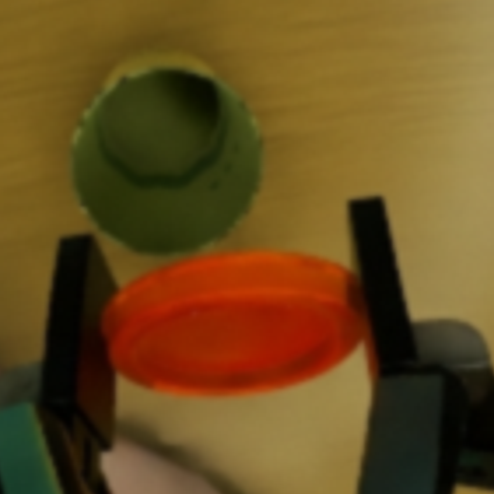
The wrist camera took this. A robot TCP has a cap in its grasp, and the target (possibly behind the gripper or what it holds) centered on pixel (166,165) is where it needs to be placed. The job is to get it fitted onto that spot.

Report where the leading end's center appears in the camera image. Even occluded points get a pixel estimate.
(235, 318)

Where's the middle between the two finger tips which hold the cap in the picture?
(225, 234)

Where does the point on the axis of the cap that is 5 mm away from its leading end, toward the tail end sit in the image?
(237, 341)

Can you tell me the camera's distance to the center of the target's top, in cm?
16.8 cm

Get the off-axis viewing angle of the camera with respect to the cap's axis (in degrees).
65

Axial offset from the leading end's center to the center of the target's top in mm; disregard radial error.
Hard to tell at this size: roughly 24 to 42 mm. A closer look would help.

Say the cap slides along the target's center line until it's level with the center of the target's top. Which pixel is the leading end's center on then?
(229, 244)

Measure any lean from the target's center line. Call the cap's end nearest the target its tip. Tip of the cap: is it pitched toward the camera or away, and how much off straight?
Toward, 35°

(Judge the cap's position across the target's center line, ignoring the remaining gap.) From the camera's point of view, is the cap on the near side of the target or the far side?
The far side.

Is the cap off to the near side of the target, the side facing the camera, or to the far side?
far
